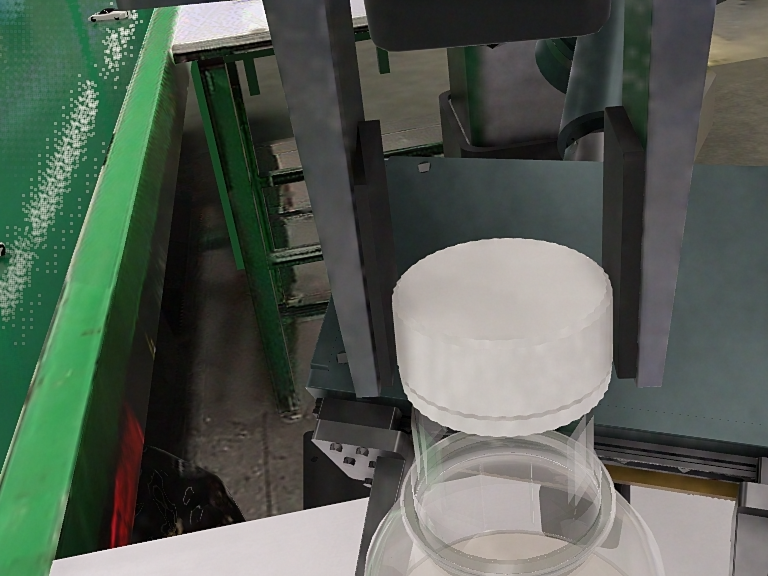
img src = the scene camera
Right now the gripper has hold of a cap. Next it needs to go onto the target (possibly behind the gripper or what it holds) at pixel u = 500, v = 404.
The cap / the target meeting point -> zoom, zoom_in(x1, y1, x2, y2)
zoom_in(390, 170, 710, 490)
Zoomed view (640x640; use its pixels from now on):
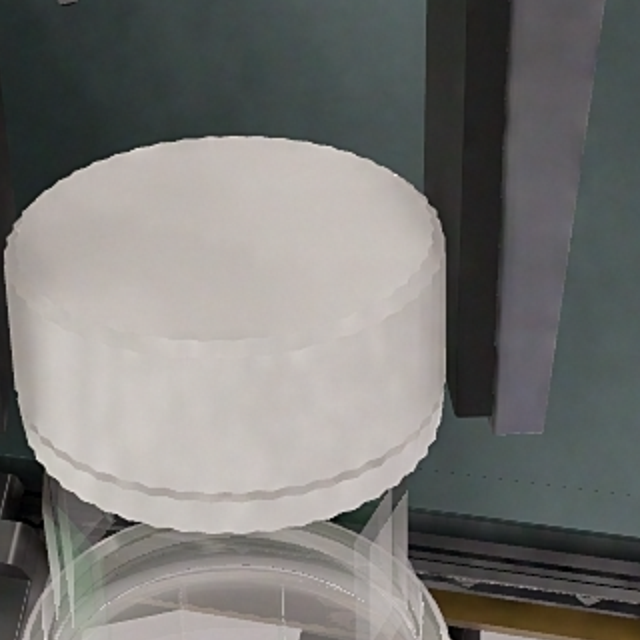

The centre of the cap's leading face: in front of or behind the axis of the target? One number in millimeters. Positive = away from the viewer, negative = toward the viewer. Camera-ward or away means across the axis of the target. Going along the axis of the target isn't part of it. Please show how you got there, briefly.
Leading end at [228, 402], target at [220, 468]
Gap along the axis ≈ 3.2 mm
Pushed straight on, it lands at [230, 430]
Its miss has a component of 38.3 px away from the viewer
Scale that way ≈ 6.76 px/mm
Offset = 38.3 / 6.76 = 5.7 mm
Answer: 5.7

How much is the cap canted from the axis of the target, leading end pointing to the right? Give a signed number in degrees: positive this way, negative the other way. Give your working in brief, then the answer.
Leading end at [228, 402]
10 mm back along its center line: [224, 310]
If it were straight, that would be at [223, 312]
The difference has a component of 1.2 px to the right
At about 11.24 px/mm, that's 1.2 / 11.24 = 0.1 mm
Its back end leans asin(0.1 / 10) = 1° that way, so its leading end points to the left
Answer: -1

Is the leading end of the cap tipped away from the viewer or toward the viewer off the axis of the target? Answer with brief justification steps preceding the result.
If it were straight, the cap would be seen about 53° from end-on
It's seen about 55° from end-on
Its back end leans 55 - 53 = 2° away from the viewer, so its leading end points toward the viewer
Answer: Toward

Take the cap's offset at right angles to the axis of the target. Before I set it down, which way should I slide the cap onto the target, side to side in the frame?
Left

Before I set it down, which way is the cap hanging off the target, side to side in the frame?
Right

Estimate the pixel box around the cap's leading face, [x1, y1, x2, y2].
[22, 294, 441, 535]

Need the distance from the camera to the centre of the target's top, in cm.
16.1 cm
